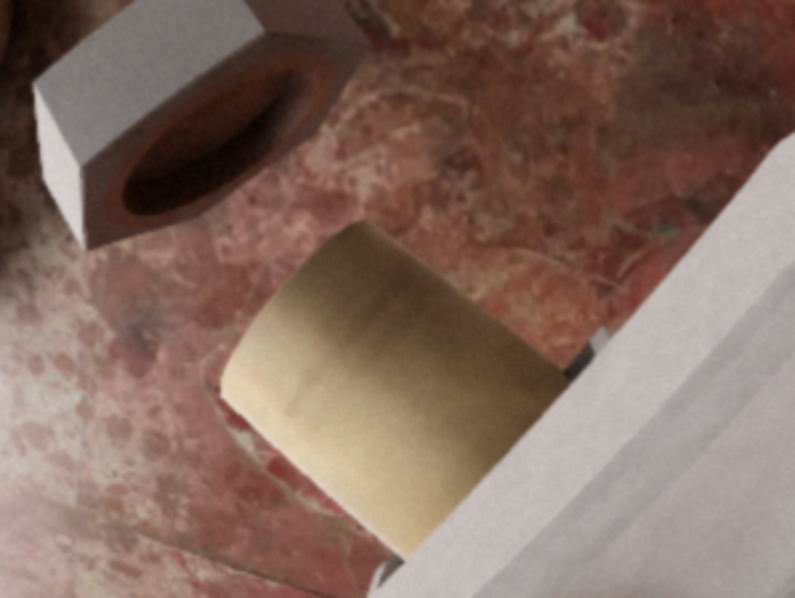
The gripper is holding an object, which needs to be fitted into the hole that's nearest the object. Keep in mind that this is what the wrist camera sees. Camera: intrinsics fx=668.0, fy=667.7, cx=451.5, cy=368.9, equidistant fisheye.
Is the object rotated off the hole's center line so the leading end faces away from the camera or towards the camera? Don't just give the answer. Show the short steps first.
If it were straight, the object would be seen about 84° from end-on
It's seen about 79° from end-on
Its tail end leans 84 - 79 = 5° towards the camera, so its leading end points away from the camera
=> Away
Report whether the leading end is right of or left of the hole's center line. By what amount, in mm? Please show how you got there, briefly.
Leading end at (294, 308), hole at (222, 146)
Gap along the axis ≈ 45.7 mm
Pushed straight in, it lands at (198, 162)
Its miss has a component of 28.2 px left
Scale that way ≈ 3.93 px/mm
Offset = 28.2 / 3.93 = 7.2 mm
=> 7.2 mm left
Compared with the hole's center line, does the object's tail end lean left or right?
Right
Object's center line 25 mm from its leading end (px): (371, 373)
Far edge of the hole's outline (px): (238, 175)
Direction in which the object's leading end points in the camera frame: [-0.77, -0.64, -0.05]
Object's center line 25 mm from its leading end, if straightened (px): (351, 392)
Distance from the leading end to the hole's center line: 7.2 mm
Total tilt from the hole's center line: 16°
